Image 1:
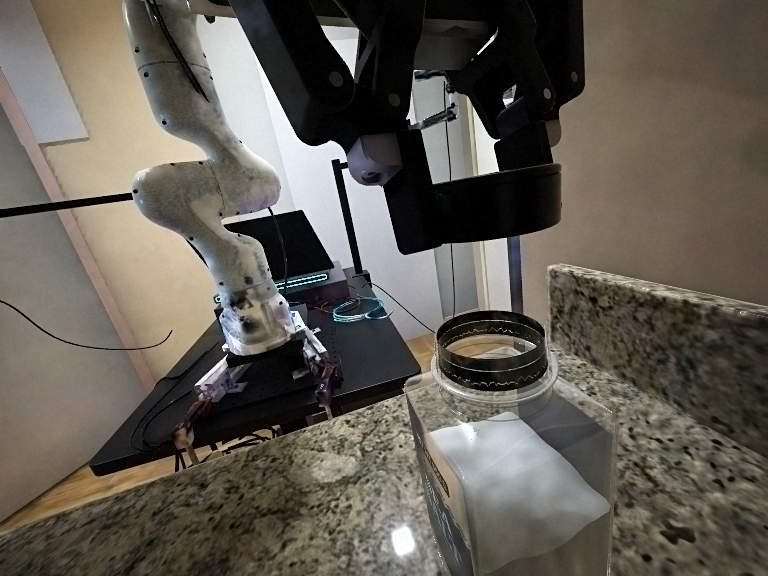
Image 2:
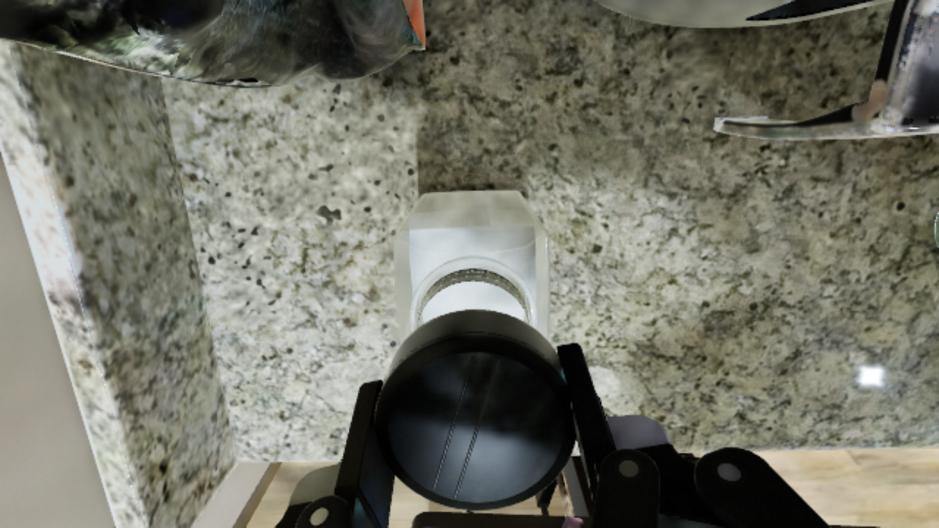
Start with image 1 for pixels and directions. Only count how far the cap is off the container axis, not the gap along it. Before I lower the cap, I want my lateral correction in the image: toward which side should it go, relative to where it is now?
The left.
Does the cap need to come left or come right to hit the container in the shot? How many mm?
Left, 1 mm
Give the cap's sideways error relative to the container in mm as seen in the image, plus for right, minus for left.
+1 mm
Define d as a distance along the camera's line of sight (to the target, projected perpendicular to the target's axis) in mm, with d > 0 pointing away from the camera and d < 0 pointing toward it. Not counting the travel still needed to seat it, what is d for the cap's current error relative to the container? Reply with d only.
-3
